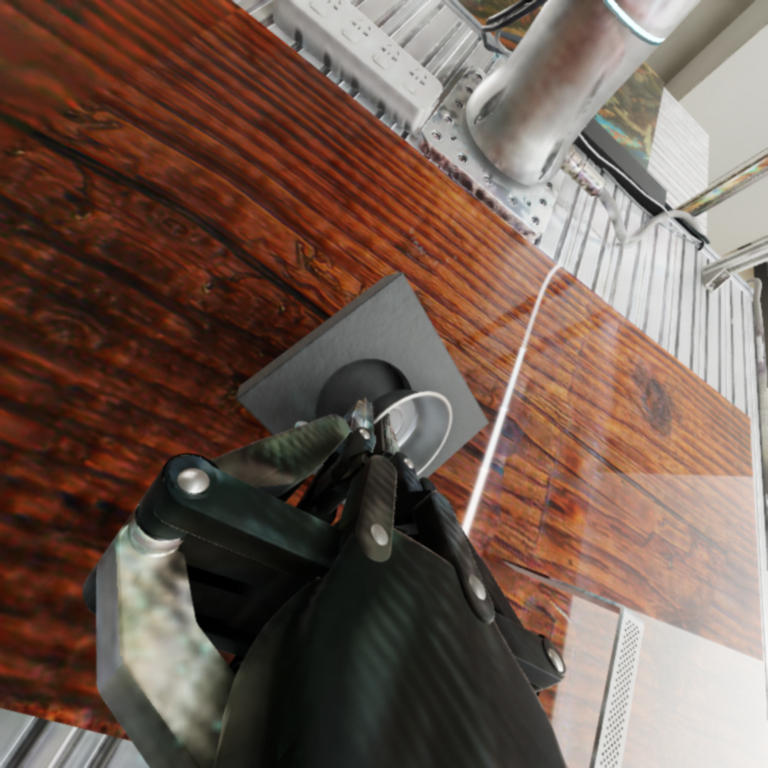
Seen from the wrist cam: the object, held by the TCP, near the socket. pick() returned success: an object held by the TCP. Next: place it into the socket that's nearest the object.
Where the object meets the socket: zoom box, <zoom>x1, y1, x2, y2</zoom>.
<zoom>230, 290, 460, 520</zoom>
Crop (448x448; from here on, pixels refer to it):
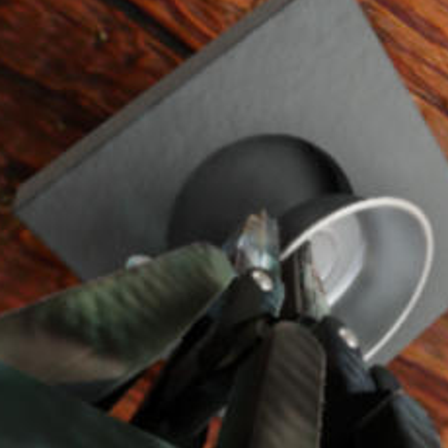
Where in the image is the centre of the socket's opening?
[267, 232]
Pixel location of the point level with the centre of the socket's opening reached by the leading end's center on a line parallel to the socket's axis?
[289, 252]
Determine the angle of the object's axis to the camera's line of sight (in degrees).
53 degrees
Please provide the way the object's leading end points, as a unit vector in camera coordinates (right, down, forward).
[-0.55, -0.49, 0.68]
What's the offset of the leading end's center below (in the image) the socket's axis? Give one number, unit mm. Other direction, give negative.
+8.3
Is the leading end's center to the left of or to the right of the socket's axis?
right
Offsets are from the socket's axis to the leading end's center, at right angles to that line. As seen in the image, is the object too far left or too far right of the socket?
Too far right
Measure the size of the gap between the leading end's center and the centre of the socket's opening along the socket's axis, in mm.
12.4 mm
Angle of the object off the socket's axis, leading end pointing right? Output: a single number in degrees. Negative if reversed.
-14
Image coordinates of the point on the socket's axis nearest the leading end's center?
[279, 244]
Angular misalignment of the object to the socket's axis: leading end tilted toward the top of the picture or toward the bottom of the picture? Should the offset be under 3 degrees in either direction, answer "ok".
up
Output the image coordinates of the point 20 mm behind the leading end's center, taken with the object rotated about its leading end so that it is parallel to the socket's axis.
[325, 289]
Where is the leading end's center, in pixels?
[302, 265]
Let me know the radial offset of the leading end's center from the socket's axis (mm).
11.5 mm
